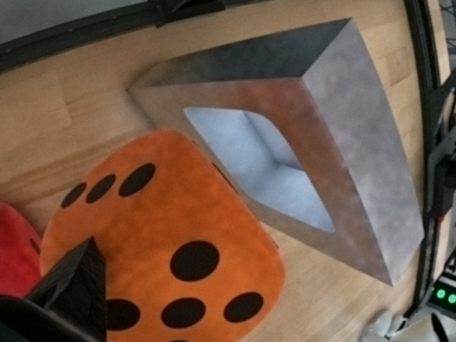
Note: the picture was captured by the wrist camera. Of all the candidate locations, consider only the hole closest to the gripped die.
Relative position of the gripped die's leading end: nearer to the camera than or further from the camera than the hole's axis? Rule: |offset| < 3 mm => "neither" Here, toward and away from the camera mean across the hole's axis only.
nearer
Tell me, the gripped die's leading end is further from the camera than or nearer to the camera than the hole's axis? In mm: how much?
26.1 mm nearer
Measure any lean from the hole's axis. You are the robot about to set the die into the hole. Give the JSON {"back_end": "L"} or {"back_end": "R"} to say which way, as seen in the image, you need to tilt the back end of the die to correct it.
{"back_end": "R"}
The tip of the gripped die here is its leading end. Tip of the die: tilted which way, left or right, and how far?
9° to the right
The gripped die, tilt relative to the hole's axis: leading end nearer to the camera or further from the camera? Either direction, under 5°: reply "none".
nearer
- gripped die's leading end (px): (235, 193)
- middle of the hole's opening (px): (255, 168)
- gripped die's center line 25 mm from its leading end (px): (190, 228)
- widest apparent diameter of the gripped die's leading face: 157 px
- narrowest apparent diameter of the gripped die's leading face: 6 px
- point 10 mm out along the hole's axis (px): (243, 181)
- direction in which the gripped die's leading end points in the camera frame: [0.78, -0.62, -0.01]
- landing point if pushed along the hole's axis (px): (269, 155)
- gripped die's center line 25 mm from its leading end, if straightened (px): (196, 234)
